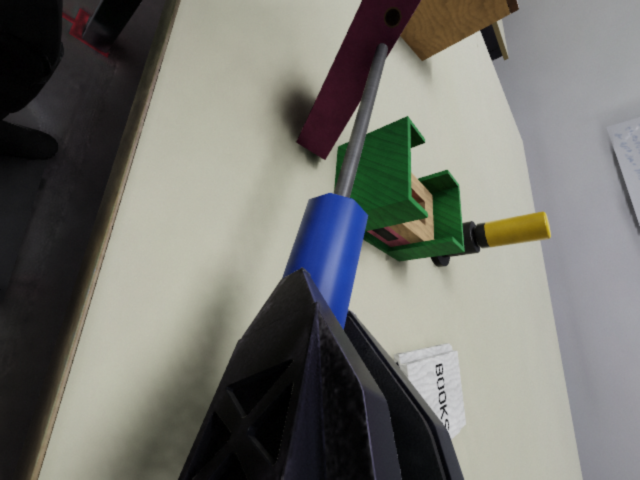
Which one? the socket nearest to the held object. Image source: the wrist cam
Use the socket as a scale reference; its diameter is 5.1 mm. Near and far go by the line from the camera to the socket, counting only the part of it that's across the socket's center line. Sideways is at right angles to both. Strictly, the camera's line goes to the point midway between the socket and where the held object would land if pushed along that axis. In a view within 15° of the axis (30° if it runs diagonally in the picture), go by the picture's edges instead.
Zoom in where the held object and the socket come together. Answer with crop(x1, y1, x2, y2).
crop(310, 0, 430, 120)
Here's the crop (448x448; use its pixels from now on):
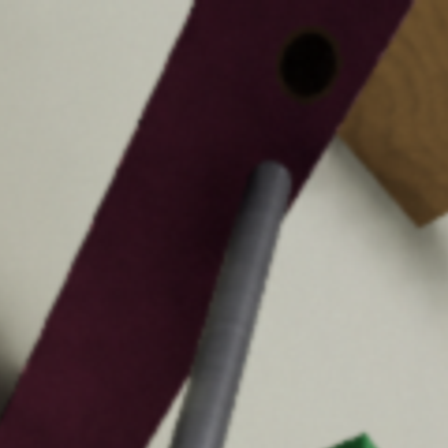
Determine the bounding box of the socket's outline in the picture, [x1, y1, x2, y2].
[281, 33, 335, 96]
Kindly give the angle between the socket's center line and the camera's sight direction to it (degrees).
17°
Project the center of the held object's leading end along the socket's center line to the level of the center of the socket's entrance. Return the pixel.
[274, 169]
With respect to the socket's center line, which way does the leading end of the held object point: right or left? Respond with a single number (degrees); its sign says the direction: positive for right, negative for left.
-8
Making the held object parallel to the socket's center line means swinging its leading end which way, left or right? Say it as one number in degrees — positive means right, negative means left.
8
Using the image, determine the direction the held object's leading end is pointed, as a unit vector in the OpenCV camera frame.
[0.24, -0.83, 0.49]
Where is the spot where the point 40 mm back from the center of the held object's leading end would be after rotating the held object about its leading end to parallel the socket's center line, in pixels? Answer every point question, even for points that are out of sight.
[165, 358]
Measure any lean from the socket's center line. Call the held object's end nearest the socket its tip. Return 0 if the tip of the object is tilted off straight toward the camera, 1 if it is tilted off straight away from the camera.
0
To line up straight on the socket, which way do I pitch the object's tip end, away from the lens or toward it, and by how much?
Away from the lens, 6°
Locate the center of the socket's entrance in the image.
[308, 65]
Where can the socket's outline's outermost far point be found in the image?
[292, 92]
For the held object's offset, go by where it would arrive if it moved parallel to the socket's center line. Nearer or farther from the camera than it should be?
farther
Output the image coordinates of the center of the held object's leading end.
[271, 175]
